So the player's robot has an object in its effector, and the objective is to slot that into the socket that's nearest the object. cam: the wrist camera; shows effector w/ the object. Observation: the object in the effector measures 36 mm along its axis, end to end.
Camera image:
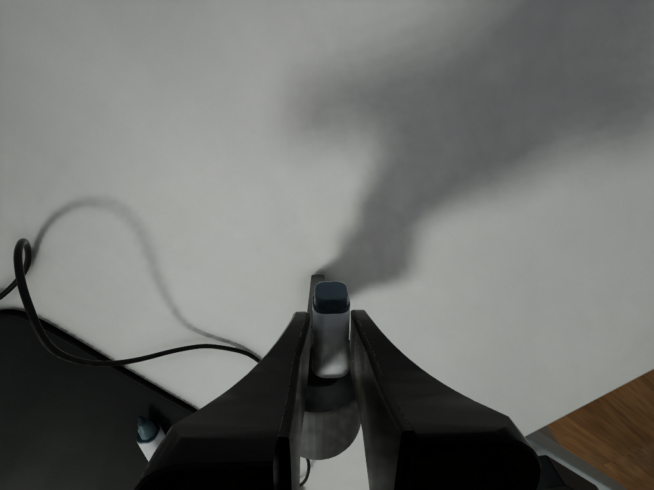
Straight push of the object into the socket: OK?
No. Swing the object's tail end 2.1 degrees closer to the camera, pivoting on its leading end. Shift the object 5.0 mm left. Then guide it straight in.
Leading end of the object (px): (330, 362)
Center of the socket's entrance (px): (318, 365)
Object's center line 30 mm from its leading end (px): (331, 303)
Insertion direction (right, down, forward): [-0.02, 0.88, 0.48]
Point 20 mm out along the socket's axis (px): (318, 330)
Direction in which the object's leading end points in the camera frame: [0.00, 0.89, 0.45]
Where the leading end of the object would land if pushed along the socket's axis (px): (330, 365)
